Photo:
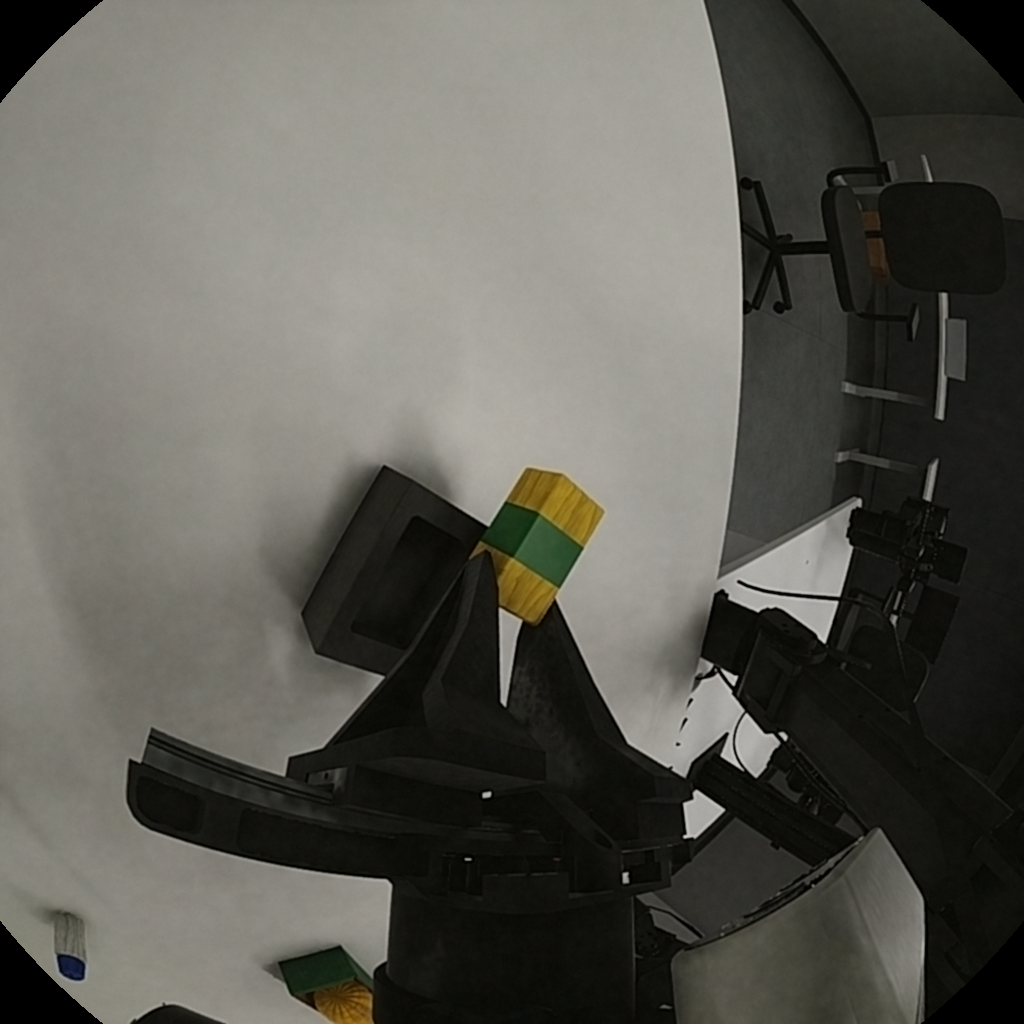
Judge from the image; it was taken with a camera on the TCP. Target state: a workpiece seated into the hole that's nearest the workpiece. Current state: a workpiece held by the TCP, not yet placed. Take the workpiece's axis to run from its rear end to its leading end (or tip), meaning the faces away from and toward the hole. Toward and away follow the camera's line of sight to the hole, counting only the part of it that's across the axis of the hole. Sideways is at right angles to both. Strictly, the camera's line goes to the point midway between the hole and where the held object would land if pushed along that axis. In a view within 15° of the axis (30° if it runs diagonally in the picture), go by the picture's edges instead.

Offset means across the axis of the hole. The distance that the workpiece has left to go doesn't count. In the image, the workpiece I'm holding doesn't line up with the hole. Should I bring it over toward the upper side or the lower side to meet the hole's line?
lower
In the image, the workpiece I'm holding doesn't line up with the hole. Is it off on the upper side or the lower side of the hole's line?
upper
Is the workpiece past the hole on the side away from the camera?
Yes
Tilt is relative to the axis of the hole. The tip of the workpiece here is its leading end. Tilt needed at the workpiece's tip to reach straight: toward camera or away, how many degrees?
Toward, 6°
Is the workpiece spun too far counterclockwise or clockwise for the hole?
Clockwise
